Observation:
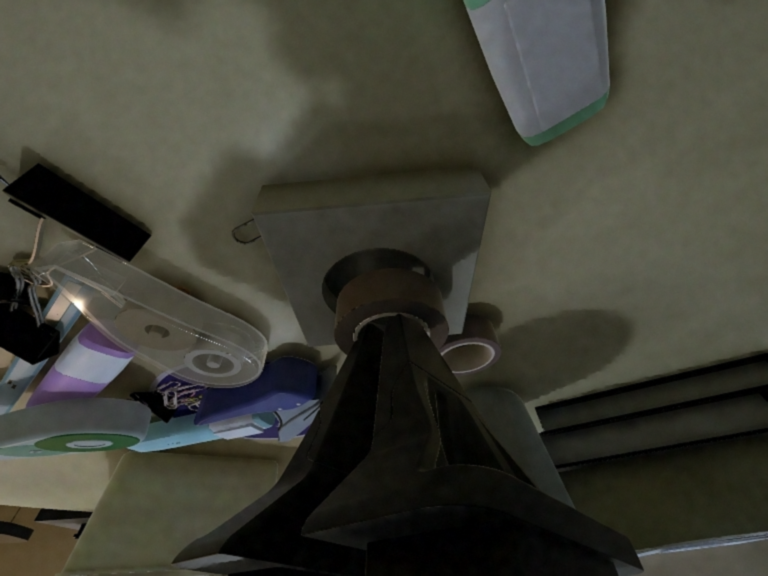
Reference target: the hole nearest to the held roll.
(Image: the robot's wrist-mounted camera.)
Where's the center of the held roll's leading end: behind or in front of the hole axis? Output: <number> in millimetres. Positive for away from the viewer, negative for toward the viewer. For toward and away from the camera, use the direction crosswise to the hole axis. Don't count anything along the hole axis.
+7.2

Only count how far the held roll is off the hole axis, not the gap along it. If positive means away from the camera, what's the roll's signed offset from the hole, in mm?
+7.2 mm

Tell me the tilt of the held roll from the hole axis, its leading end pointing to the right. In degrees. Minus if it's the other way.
+1

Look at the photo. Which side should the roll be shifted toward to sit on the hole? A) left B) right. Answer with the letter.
A

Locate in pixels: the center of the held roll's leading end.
[389, 306]

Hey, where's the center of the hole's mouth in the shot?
[378, 291]

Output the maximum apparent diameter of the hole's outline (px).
113 px

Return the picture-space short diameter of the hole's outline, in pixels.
77 px

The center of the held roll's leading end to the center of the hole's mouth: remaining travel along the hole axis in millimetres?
1.3 mm

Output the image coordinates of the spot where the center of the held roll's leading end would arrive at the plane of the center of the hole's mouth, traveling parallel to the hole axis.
[389, 303]
